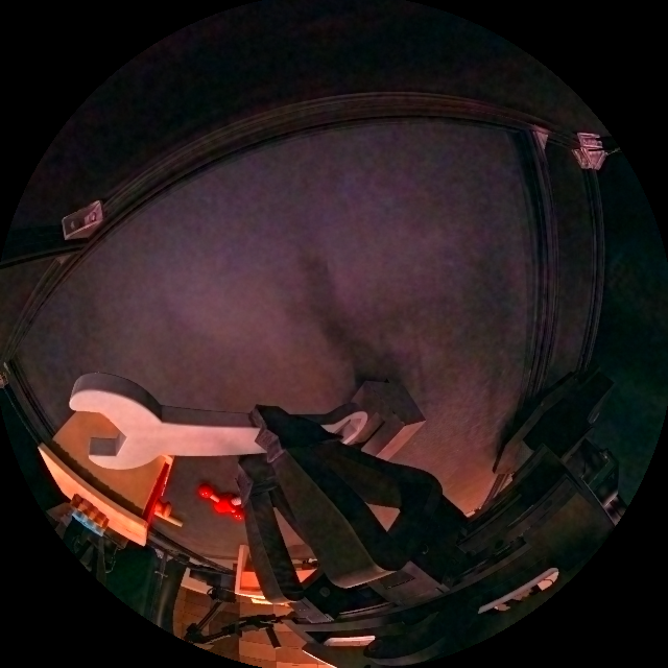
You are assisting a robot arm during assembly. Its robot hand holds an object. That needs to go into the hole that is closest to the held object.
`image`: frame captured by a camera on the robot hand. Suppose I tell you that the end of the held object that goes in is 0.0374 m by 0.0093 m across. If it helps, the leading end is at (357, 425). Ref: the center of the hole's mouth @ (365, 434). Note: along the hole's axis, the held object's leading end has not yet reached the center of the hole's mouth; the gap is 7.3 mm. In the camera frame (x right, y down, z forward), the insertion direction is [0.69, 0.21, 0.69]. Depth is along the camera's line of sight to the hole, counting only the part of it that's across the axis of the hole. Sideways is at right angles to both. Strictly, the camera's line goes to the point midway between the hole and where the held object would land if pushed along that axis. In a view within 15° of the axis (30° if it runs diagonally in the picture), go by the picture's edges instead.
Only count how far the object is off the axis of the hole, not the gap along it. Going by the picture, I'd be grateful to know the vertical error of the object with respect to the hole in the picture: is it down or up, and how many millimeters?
Up, 7.6 mm
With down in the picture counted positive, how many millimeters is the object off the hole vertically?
-7.6 mm
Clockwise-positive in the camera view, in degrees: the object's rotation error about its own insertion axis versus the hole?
-4°
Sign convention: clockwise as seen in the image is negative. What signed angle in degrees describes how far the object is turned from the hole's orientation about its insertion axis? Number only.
4
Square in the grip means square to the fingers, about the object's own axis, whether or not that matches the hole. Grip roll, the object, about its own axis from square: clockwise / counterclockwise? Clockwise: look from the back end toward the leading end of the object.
counterclockwise
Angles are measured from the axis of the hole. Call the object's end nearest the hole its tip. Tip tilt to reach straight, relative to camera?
3° toward the camera.
